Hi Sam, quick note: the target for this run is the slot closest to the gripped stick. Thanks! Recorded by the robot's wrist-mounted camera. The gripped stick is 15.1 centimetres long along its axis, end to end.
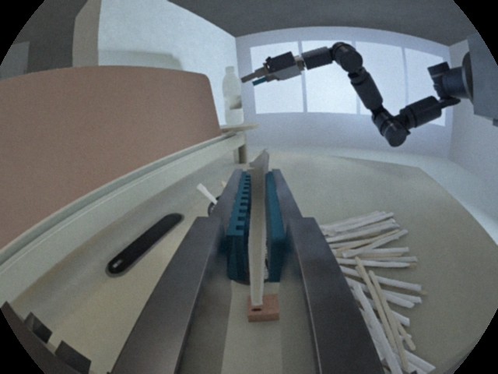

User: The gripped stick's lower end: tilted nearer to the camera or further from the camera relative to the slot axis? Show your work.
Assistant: Lower end at (256, 304)
50 mm back along its center line: (257, 280)
If it were straight, that would be at (253, 271)
The difference has a component of 8.4 px nearer to the camera
At about 0.97 px/mm, that's 8.4 / 0.97 = 8.7 mm
Its tail end leans asin(8.7 / 50) = 10° that way, so its lower end points further from the camera
So: further
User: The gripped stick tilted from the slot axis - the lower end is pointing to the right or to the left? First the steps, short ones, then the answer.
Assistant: Lower end at (256, 304)
50 mm back along its center line: (257, 280)
If it were straight, that would be at (253, 271)
The difference has a component of 3.0 px to the right
At about 1.32 px/mm, that's 3.0 / 1.32 = 2.3 mm
Its tail end leans asin(2.3 / 50) = 3° that way, so its lower end points to the left
So: left
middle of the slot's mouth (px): (256, 309)
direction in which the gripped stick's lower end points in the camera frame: [0.03, 0.84, 0.54]
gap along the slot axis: 18.2 mm
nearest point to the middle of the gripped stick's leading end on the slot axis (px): (255, 300)
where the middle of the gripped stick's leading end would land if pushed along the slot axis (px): (257, 313)
